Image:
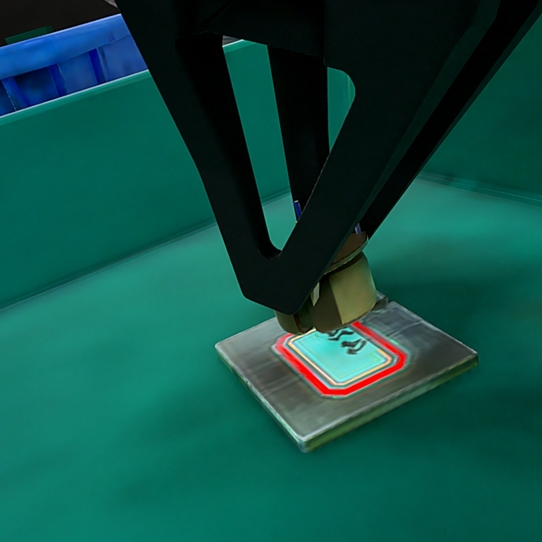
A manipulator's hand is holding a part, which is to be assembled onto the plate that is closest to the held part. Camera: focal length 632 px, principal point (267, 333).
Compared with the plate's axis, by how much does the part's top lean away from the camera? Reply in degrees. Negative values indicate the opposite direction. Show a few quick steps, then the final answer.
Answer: Leading end at (330, 317)
20 mm back along its center line: (308, 246)
If it were straight, that would be at (314, 249)
The difference has a component of 5.4 px farther from the camera
At about 1.52 px/mm, that's 5.4 / 1.52 = 3.6 mm
Its top leans asin(3.6 / 20) = 10° that way, so its leading end points closer to the camera
So: 10
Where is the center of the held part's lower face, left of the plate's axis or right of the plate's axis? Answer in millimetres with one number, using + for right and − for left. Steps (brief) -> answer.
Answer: Leading end at (330, 317), plate at (335, 345)
Gap along the axis ≈ 8.1 mm
Pushed straight on, it lands at (336, 343)
Its miss has a component of 1.6 px right
Scale that way ≈ 3.74 px/mm
Offset = 1.6 / 3.74 = 0.4 mm
So: 0.4
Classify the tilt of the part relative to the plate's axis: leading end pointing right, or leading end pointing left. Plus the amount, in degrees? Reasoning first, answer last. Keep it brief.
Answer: Leading end at (330, 317)
20 mm back along its center line: (308, 246)
If it were straight, that would be at (314, 249)
The difference has a component of 5.3 px left
At about 4.01 px/mm, that's 5.3 / 4.01 = 1.3 mm
Its top leans asin(1.3 / 20) = 4° that way, so its leading end points right
So: Right, 4°
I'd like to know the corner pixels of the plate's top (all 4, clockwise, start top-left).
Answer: (212, 343), (358, 277), (488, 348), (301, 444)
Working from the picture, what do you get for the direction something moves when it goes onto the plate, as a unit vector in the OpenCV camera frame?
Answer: [0.25, 0.84, 0.48]
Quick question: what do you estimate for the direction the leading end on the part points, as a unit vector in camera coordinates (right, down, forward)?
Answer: [0.31, 0.90, 0.31]
